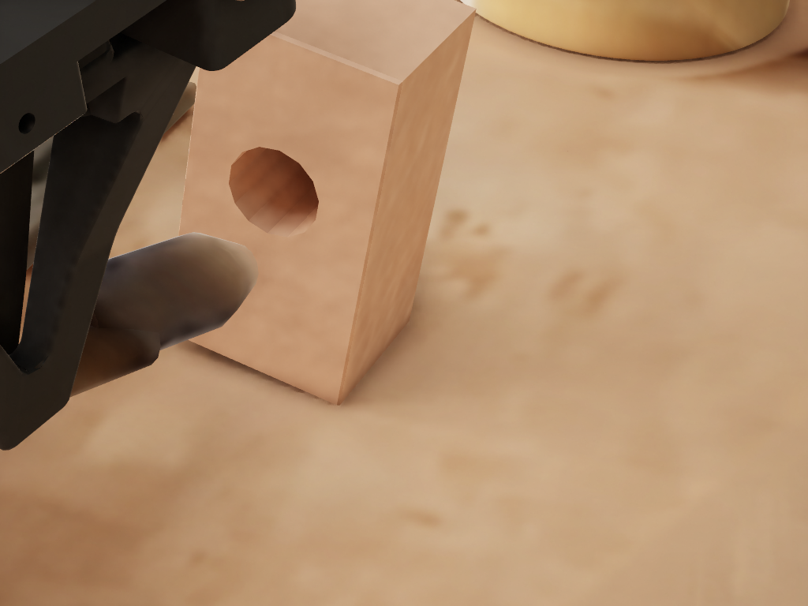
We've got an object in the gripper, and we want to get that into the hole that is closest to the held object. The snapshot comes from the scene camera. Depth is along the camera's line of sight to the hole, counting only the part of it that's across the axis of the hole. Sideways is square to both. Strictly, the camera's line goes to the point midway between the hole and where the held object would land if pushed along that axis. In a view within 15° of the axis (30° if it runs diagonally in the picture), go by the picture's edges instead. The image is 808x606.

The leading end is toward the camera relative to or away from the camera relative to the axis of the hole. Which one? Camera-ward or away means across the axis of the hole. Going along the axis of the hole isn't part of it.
Toward

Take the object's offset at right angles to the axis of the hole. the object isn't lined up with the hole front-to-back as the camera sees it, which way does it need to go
back, away from the camera

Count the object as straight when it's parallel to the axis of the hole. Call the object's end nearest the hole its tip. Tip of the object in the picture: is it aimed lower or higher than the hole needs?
lower

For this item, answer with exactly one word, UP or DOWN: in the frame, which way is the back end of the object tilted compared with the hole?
UP

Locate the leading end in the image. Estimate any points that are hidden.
[239, 267]

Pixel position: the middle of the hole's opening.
[273, 192]

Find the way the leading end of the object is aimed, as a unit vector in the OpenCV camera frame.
[0.59, -0.26, 0.76]

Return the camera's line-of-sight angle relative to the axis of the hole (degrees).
41 degrees

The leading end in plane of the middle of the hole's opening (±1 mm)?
No

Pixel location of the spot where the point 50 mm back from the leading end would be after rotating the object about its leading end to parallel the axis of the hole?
[93, 414]

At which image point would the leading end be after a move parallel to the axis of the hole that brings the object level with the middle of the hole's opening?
[314, 192]

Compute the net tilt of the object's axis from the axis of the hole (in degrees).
17 degrees
